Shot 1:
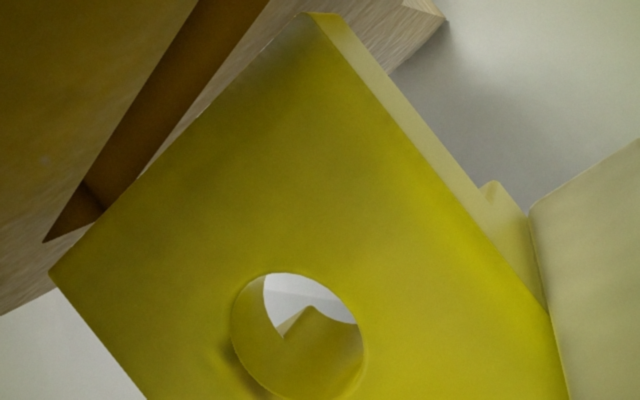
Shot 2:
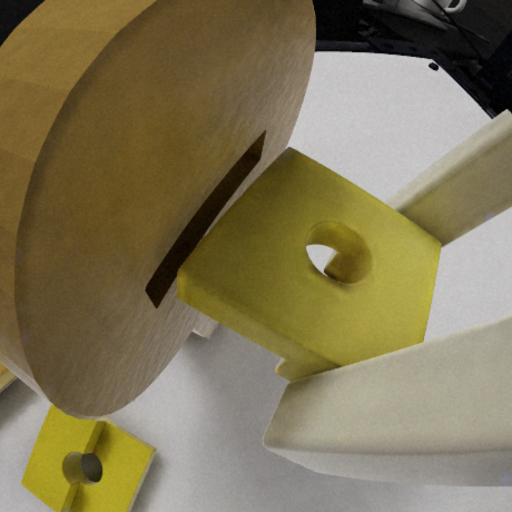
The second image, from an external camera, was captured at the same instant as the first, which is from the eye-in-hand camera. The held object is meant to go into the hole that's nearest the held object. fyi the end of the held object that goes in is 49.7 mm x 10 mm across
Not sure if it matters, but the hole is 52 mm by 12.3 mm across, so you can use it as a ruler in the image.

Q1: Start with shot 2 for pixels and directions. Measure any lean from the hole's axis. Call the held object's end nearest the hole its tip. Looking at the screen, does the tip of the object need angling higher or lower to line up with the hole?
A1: Lower
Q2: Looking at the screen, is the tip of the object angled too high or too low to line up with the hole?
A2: Too high
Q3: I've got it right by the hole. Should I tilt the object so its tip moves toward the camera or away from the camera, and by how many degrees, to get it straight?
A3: Tip away from the camera, 2°
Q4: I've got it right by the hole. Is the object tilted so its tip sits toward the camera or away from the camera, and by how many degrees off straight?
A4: Tip toward the camera, 2°
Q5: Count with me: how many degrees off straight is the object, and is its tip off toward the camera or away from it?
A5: 2 degrees, toward the camera.
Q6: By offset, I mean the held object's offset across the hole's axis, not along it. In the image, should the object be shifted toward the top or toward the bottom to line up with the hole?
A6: Toward the bottom
